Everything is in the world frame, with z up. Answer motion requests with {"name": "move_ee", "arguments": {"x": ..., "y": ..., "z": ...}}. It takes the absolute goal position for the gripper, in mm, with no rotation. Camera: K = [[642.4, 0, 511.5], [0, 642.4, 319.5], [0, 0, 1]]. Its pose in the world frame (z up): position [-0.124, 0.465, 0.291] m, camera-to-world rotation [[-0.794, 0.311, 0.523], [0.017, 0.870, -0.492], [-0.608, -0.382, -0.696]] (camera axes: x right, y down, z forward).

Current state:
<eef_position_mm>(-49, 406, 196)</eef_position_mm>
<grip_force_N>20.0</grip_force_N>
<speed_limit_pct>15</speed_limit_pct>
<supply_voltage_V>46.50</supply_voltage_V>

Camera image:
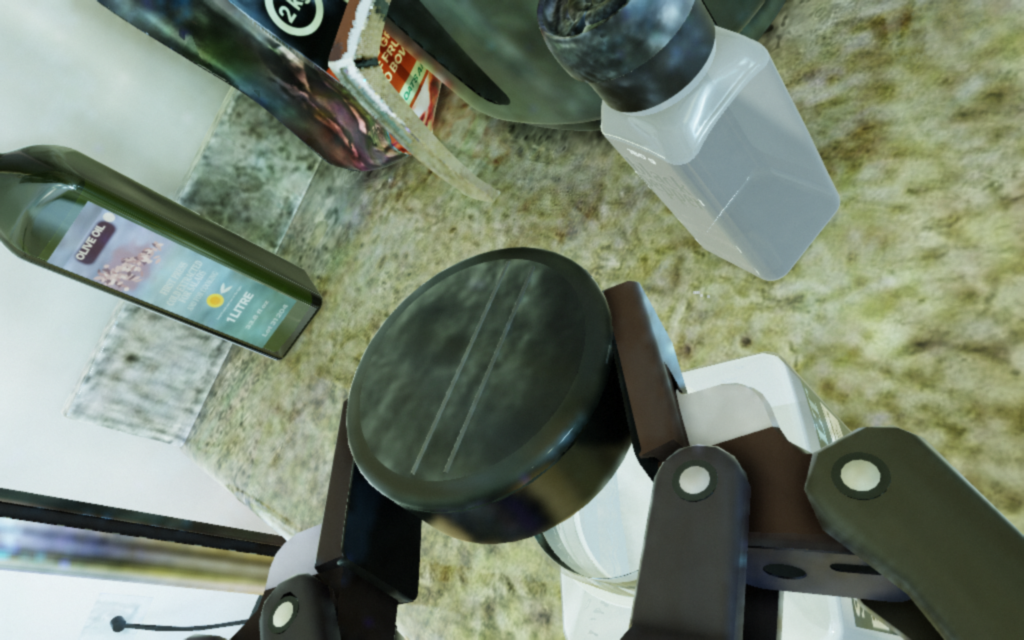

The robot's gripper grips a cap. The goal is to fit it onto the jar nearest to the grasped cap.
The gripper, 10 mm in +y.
{"name": "move_ee", "arguments": {"x": -49, "y": 416, "z": 196}}
